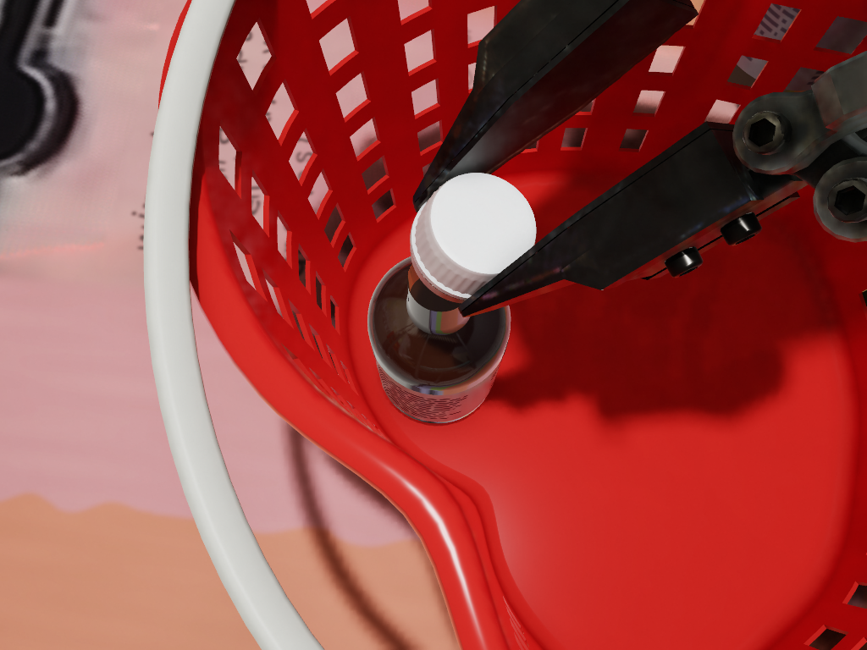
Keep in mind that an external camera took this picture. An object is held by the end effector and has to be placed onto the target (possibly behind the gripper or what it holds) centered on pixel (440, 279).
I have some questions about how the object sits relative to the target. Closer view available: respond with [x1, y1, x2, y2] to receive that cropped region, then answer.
[370, 150, 540, 320]
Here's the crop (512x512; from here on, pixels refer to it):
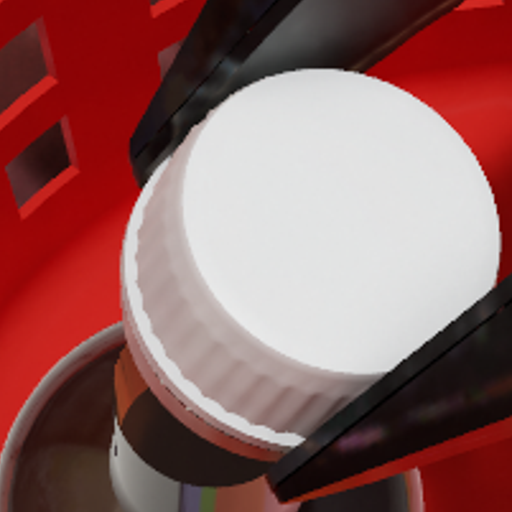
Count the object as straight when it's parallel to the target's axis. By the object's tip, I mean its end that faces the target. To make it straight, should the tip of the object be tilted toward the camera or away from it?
The tip should be tilted 2° away from the camera.
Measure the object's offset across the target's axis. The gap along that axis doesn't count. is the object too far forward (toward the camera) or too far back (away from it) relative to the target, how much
too far back, 1 mm
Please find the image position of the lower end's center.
[274, 314]
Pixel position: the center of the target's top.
[213, 390]
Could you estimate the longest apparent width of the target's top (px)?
205
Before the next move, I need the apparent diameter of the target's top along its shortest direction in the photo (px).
190
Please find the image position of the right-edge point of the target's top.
[315, 398]
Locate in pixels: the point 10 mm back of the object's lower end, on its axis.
[319, 252]
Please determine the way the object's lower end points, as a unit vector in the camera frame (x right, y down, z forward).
[-0.24, 0.30, 0.92]
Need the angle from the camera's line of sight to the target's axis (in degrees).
20
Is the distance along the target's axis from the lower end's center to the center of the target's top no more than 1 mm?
no
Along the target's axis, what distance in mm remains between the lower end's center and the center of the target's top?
12 mm
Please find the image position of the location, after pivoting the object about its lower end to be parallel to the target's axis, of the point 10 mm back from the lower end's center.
[281, 253]
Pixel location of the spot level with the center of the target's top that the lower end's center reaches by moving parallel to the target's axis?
[267, 376]
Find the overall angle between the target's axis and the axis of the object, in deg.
14
